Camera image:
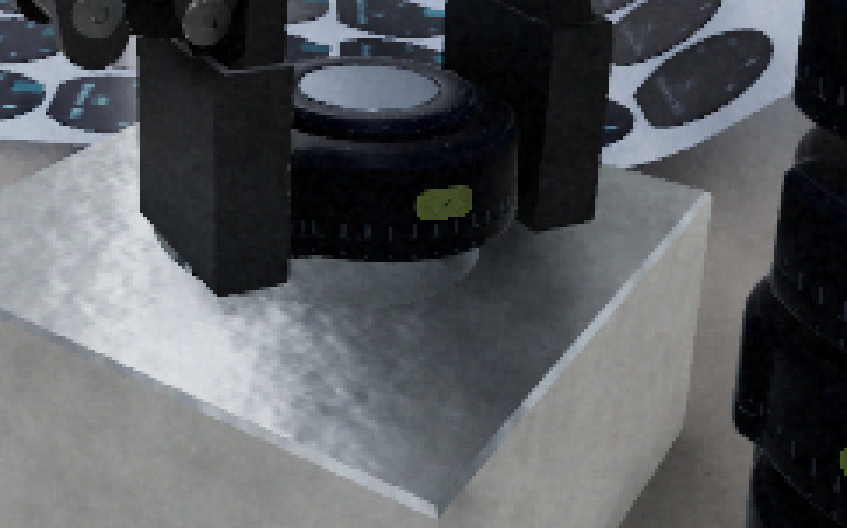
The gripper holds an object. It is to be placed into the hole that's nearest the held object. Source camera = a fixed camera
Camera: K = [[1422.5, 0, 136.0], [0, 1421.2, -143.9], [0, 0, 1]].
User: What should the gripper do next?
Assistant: Swing the object's rear end 3° right and 2° to the near side, pivoting on its lower end. Shift the object 0.42 cm left and 0.10 cm to the far side. Then slide it straight in.
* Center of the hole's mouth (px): [315, 228]
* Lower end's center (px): [358, 202]
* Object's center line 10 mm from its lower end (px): [360, 108]
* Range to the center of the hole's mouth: 15.2 cm
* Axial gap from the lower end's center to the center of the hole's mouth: 0.38 cm
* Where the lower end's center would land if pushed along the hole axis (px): [356, 237]
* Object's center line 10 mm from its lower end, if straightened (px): [365, 109]
